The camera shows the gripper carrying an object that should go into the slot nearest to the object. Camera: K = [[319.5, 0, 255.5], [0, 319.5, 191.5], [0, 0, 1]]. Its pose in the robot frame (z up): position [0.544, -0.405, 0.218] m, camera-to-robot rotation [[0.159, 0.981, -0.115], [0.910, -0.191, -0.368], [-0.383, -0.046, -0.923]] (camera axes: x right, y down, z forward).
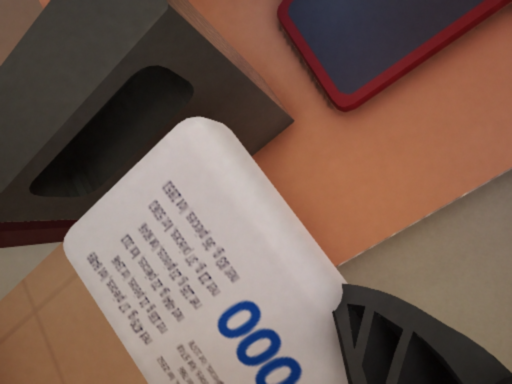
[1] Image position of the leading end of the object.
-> (137, 176)
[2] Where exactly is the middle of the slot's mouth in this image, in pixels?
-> (113, 141)
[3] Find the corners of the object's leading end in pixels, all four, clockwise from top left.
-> (58, 233), (185, 110), (214, 120), (103, 223)
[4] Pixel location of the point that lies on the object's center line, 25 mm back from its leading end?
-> (180, 237)
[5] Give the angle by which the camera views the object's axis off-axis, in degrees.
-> 69°
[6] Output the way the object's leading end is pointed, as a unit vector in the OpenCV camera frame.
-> [-0.60, -0.79, 0.12]
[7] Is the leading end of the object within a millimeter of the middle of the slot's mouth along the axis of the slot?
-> no
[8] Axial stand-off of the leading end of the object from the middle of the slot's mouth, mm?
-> 19.0 mm
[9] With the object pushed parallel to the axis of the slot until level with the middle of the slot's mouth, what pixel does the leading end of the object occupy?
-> (114, 133)
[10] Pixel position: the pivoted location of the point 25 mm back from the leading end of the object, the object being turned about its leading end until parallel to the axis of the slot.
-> (171, 239)
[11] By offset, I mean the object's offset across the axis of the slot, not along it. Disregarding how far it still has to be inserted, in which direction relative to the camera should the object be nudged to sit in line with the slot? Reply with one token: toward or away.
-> away
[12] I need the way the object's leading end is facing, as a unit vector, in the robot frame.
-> [-0.89, -0.43, 0.16]
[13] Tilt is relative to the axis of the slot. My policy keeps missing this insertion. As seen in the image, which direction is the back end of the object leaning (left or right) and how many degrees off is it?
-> Right, 6 degrees
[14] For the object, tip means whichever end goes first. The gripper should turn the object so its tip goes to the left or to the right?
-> So the tip goes to the right.
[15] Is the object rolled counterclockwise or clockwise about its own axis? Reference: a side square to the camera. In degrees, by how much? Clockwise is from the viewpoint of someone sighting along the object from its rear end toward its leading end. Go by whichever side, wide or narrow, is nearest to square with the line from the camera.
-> counterclockwise, 32°
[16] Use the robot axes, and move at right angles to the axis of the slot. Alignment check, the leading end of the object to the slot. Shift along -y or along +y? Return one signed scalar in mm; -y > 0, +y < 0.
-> 3.4
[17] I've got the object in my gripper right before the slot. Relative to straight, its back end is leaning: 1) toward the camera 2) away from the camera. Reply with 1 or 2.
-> 2
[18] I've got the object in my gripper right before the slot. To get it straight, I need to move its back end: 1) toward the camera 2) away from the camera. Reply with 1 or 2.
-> 1
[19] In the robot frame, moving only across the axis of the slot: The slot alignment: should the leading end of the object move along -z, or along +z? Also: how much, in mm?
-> -z, 2.3 mm
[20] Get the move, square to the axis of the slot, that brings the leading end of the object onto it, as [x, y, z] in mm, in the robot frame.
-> [1.6, -3.4, -2.3]
